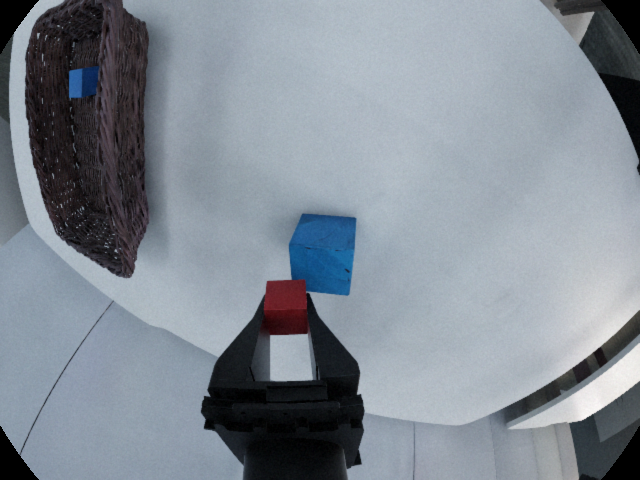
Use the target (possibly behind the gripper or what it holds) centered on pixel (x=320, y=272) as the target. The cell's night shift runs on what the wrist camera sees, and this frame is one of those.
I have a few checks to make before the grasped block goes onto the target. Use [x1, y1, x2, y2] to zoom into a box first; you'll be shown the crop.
[180, 170, 390, 380]
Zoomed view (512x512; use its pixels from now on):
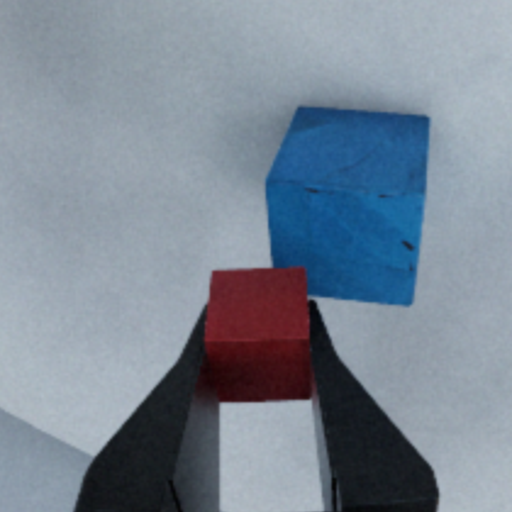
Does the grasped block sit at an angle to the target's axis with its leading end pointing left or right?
Left
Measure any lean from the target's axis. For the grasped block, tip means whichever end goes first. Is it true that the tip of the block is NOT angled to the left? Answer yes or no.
no
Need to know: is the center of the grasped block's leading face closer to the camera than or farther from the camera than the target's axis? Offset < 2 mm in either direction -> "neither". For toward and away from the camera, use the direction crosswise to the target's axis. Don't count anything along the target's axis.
Farther
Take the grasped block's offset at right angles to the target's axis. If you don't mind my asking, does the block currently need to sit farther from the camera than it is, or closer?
closer
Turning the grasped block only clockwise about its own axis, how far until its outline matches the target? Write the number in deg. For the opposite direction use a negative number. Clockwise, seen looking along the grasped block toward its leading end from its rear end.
0
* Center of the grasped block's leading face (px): [261, 301]
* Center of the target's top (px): [342, 249]
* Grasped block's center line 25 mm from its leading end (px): [261, 363]
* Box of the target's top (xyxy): [262, 179, 426, 309]
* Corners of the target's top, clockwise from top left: [262, 179], [426, 194], [413, 309], [273, 293]
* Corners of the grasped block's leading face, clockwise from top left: [211, 268], [305, 265], [308, 330], [222, 333]
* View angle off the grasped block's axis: 46 degrees
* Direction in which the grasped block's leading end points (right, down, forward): [-0.09, -0.56, 0.82]
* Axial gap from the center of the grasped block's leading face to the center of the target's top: 19.5 mm
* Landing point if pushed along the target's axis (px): [276, 260]
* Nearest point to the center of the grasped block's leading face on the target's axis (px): [333, 291]
